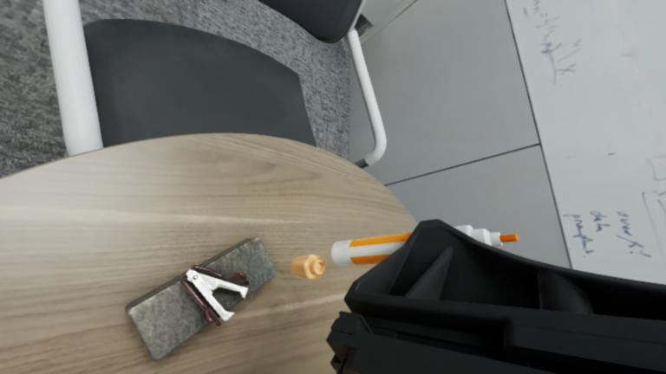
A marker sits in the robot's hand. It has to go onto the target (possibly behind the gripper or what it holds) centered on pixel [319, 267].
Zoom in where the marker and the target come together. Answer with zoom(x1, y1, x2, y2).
zoom(280, 190, 380, 290)
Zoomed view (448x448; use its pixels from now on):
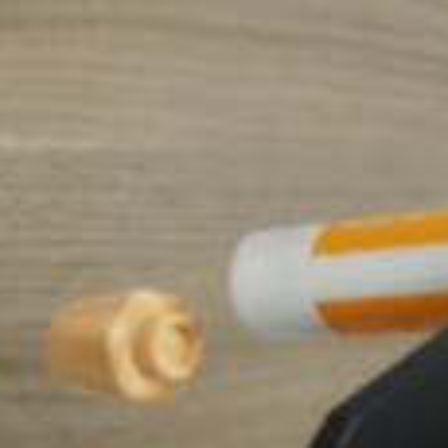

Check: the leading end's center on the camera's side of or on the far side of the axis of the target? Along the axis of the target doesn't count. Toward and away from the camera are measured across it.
far side

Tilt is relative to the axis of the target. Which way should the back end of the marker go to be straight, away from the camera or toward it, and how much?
Toward the camera, 8 degrees.

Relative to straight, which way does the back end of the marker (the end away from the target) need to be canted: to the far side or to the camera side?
Camera side
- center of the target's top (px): [178, 346]
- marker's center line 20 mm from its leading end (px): [362, 277]
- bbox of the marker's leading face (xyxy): [228, 232, 295, 340]
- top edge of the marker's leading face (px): [260, 232]
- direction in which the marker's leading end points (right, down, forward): [-0.76, 0.23, 0.61]
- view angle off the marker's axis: 51°
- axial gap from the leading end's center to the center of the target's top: 11.8 mm
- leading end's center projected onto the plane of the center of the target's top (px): [216, 287]
